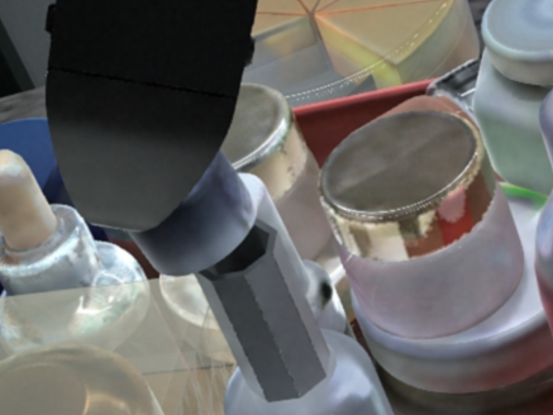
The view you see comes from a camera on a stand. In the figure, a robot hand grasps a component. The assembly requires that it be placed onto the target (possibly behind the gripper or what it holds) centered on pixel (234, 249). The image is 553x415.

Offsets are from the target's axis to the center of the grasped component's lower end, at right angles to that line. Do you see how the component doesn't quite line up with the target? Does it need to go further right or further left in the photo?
It needs to go further right.
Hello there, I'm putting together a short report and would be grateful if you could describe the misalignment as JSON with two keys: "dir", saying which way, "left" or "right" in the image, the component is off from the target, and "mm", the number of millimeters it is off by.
{"dir": "left", "mm": 4}
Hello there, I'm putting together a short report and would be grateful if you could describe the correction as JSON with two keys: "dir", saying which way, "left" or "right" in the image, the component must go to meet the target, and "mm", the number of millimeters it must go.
{"dir": "right", "mm": 4}
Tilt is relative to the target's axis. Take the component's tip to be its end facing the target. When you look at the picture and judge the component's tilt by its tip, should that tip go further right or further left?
The tip should go further left.
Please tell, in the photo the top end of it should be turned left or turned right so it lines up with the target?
right
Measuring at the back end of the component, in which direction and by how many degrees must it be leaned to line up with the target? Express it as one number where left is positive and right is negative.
-9°
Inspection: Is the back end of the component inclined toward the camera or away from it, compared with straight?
The back end is inclined 3° away from the camera.
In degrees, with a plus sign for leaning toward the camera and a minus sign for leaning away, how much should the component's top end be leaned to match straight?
+3°
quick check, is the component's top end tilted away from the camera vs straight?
yes
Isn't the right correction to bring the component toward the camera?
No
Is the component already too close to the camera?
Yes
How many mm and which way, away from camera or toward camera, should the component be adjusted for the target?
3 mm away from the camera.
